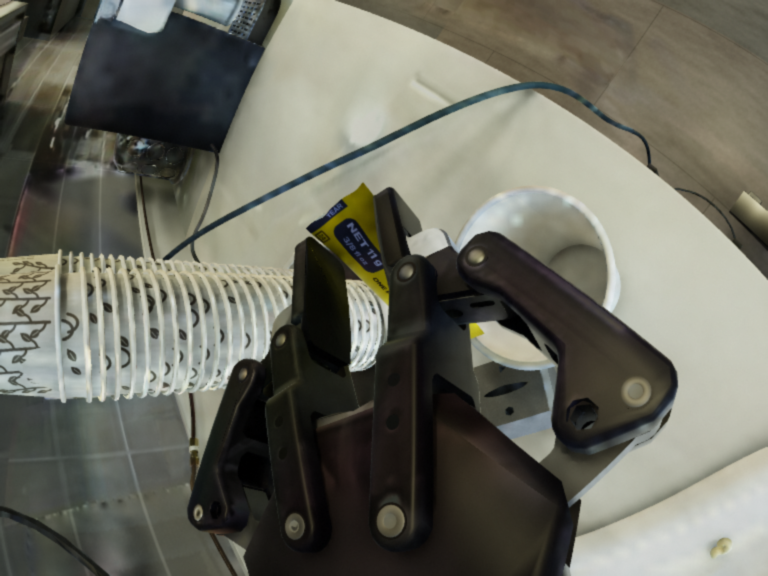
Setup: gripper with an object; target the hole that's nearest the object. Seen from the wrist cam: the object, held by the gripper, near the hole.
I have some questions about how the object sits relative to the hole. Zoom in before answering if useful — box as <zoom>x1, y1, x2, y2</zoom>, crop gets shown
<zoom>290, 180, 600, 490</zoom>
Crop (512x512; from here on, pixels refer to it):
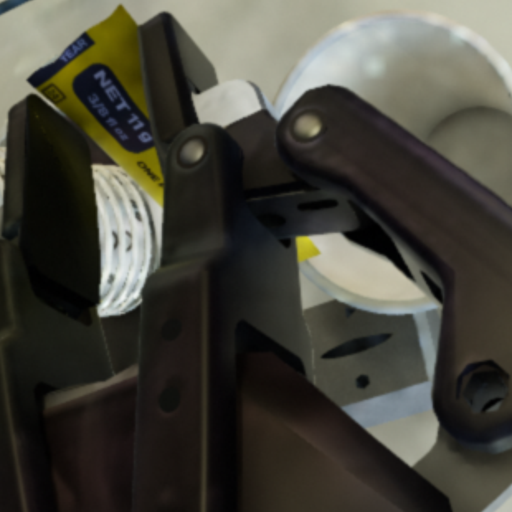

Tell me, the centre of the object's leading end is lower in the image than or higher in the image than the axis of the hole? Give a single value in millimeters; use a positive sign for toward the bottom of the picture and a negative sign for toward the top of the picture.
-3

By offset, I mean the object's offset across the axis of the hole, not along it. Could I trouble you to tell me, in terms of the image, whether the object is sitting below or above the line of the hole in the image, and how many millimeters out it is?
Above, 3 mm

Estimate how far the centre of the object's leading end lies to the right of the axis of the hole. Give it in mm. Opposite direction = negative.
-3

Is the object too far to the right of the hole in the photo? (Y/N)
N

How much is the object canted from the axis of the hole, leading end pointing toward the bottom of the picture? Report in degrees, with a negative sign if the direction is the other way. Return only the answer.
4

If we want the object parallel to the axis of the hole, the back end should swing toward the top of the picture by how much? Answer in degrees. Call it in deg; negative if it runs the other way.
-4

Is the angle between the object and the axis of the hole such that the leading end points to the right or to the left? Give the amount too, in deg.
right, 1°

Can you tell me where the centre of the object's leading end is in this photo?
(278, 269)

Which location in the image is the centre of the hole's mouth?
(355, 345)

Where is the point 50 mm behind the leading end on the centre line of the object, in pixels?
(193, 174)

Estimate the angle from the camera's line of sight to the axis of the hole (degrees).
27°

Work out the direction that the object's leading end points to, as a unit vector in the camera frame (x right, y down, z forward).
[0.56, 0.58, 0.60]

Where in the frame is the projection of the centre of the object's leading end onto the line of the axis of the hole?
(286, 274)

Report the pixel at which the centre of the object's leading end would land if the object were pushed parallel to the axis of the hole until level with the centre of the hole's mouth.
(348, 341)

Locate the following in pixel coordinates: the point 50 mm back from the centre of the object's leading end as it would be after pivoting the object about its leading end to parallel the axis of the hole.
(195, 185)

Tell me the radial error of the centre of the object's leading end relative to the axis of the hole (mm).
4 mm

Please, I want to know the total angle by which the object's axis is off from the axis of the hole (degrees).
4°
